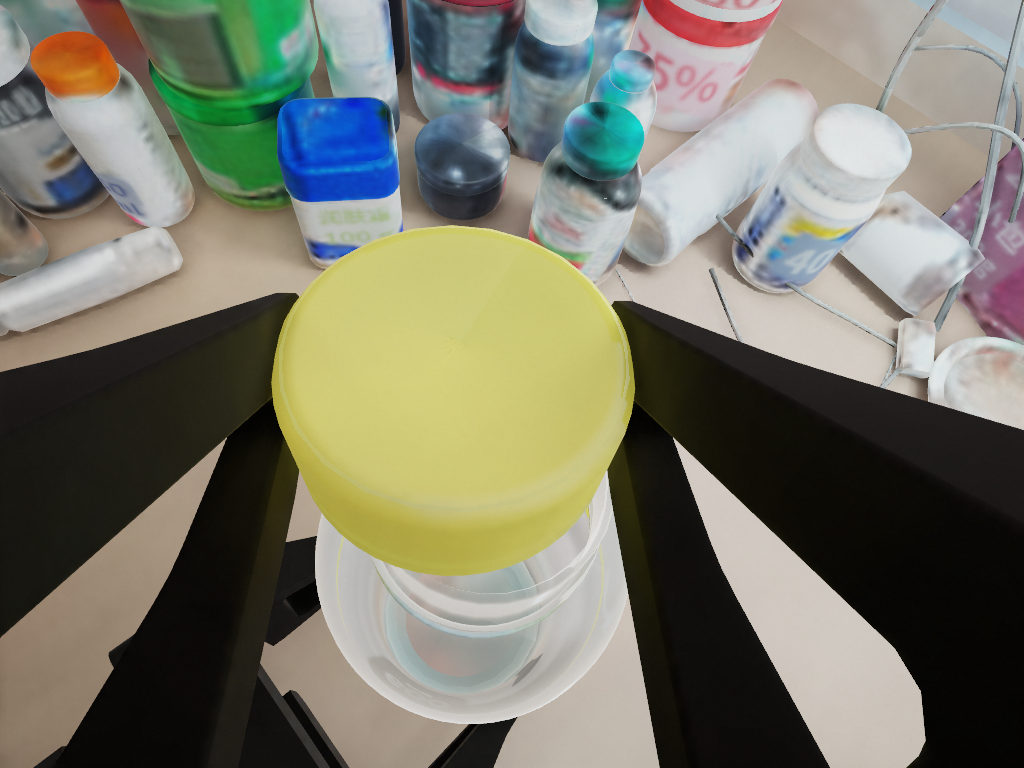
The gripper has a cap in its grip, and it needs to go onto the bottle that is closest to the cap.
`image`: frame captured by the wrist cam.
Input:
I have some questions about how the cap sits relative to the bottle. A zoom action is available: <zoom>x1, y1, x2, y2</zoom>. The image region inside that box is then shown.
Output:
<zoom>160, 260, 650, 750</zoom>
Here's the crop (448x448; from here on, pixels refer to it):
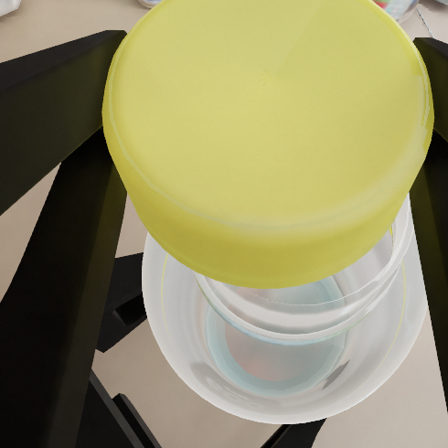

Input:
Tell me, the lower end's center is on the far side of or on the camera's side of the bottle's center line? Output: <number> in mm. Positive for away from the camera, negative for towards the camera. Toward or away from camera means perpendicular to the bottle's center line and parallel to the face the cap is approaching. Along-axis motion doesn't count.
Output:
3.9

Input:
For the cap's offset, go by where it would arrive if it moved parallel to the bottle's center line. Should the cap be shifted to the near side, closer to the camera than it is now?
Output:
Yes

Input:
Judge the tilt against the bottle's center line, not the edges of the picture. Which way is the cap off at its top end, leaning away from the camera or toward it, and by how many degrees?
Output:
Away from the camera, 8°

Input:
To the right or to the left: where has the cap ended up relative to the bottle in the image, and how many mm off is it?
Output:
To the left, 5.4 mm

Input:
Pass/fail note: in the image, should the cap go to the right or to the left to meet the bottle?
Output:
To the right

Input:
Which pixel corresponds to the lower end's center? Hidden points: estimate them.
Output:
x=271, y=150

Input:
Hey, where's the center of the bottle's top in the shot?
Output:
x=303, y=192

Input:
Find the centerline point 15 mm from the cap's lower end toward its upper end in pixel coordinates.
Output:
x=272, y=93

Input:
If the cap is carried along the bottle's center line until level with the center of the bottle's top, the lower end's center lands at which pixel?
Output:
x=271, y=167
